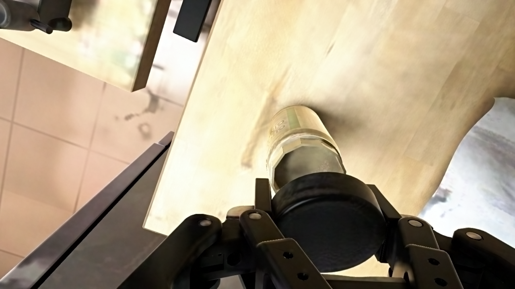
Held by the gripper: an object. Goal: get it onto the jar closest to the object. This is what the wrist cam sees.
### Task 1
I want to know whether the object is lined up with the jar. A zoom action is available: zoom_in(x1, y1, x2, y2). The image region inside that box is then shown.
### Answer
zoom_in(190, 99, 380, 289)
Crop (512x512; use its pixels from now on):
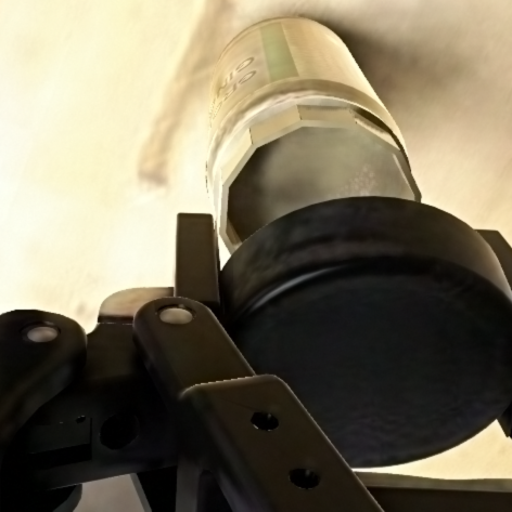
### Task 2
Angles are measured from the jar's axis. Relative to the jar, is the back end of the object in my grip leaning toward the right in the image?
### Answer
No
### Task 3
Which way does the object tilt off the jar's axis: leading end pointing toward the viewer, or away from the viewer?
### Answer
Toward
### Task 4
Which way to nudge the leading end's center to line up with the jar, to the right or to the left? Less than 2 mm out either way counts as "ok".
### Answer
ok
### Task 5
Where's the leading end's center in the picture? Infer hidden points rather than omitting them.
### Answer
(355, 306)
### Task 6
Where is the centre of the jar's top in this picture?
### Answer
(318, 215)
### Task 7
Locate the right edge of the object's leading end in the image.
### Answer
(502, 272)
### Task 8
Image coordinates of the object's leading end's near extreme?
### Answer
(315, 197)
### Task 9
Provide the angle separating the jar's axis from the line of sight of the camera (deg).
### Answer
25
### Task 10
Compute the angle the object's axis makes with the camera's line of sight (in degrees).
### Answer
45
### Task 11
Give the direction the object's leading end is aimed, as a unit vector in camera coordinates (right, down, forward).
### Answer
[0.02, -0.54, 0.84]
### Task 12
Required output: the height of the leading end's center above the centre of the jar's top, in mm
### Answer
38.0
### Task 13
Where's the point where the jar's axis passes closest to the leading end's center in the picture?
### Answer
(348, 306)
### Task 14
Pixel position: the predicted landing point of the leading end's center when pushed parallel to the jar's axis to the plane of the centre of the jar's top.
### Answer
(324, 214)
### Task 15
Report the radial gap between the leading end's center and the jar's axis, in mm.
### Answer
1.1
